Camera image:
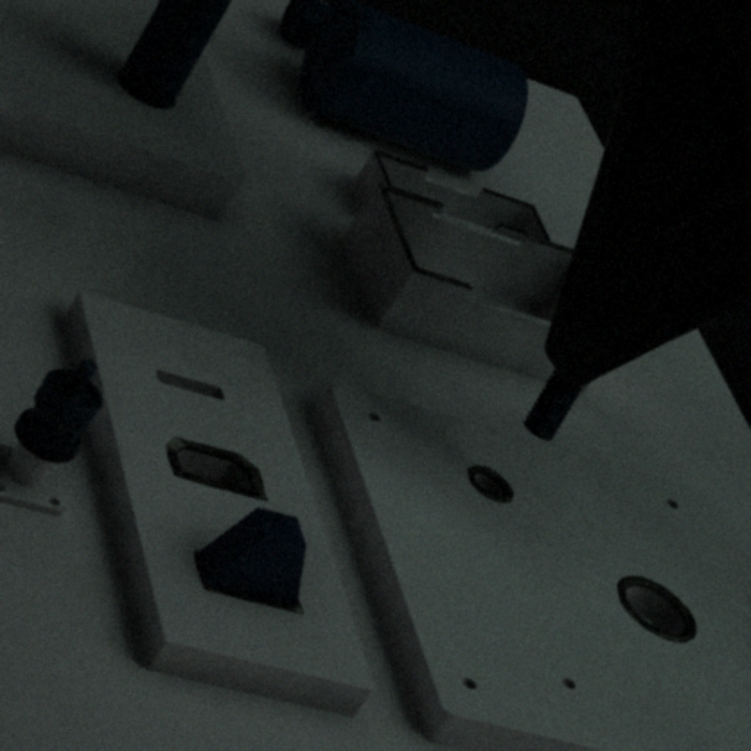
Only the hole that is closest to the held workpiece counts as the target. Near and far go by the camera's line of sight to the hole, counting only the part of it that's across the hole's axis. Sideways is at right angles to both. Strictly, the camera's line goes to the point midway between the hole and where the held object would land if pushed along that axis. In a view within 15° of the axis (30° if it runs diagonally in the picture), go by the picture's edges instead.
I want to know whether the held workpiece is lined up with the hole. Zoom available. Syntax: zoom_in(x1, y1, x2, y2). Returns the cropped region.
zoom_in(430, 370, 620, 560)
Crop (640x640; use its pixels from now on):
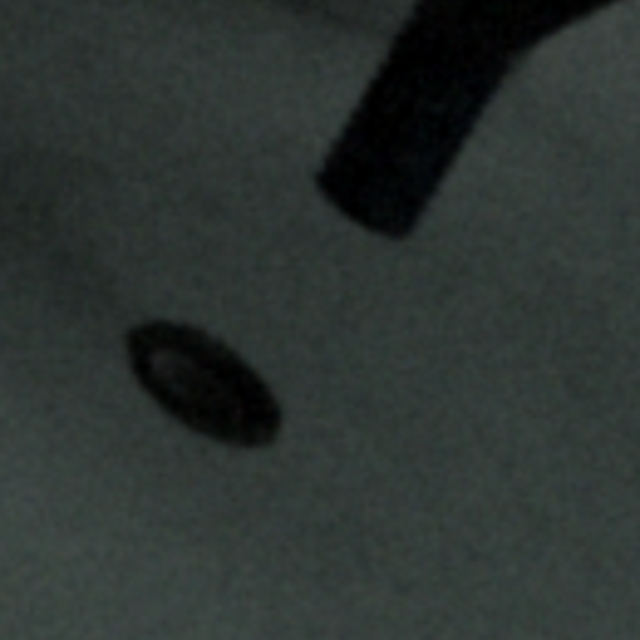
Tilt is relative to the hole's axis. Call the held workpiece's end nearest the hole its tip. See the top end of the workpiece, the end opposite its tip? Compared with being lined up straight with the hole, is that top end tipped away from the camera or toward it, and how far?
Away from the camera, 9.4 degrees.
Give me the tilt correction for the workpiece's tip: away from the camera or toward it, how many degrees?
Away from the camera, 9.4°
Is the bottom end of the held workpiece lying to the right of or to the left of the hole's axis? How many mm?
right, 2.1 mm
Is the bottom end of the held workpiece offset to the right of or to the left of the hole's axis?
right
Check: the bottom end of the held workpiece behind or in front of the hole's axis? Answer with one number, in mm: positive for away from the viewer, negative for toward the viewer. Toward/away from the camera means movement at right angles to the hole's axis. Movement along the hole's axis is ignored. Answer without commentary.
-2.8
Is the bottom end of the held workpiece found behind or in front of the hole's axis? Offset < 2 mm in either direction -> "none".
in front
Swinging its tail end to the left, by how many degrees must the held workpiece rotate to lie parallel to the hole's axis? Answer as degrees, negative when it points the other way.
-4.0
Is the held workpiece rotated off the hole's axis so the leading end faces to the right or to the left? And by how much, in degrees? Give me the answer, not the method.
right, 4.0°
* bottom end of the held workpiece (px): [361, 207]
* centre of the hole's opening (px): [203, 381]
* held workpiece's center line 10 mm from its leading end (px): [430, 90]
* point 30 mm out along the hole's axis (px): [418, 71]
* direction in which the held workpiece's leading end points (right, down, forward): [-0.47, 0.83, 0.31]
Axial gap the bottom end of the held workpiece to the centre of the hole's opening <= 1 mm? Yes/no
no
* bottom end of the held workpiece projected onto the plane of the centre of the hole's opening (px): [217, 414]
